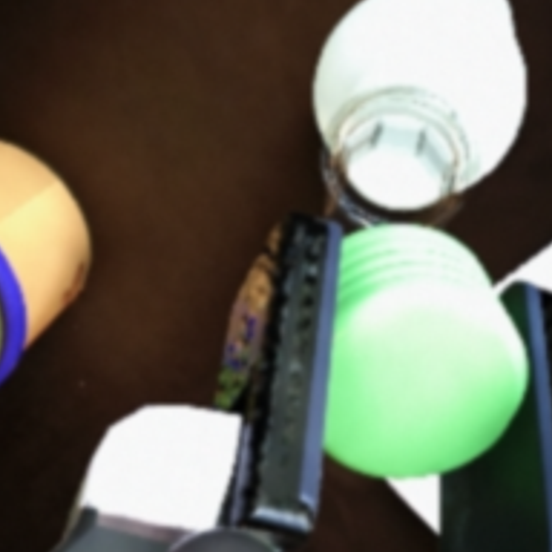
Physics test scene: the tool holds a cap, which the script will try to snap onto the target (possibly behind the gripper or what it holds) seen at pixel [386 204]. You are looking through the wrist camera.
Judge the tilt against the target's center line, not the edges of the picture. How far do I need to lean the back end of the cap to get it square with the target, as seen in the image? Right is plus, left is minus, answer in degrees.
-15°
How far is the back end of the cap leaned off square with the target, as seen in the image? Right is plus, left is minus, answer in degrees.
15°
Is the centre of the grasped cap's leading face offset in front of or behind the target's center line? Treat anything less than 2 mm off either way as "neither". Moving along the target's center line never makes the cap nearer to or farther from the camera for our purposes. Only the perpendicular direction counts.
behind
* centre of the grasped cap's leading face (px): (390, 312)
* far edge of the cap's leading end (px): (369, 394)
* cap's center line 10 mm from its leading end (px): (403, 355)
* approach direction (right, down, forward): [0.17, -0.43, 0.88]
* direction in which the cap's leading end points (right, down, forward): [-0.09, -0.45, 0.89]
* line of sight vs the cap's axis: 32 degrees
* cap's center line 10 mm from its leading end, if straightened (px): (381, 354)
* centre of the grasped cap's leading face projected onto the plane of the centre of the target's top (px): (407, 229)
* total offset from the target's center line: 5.2 mm
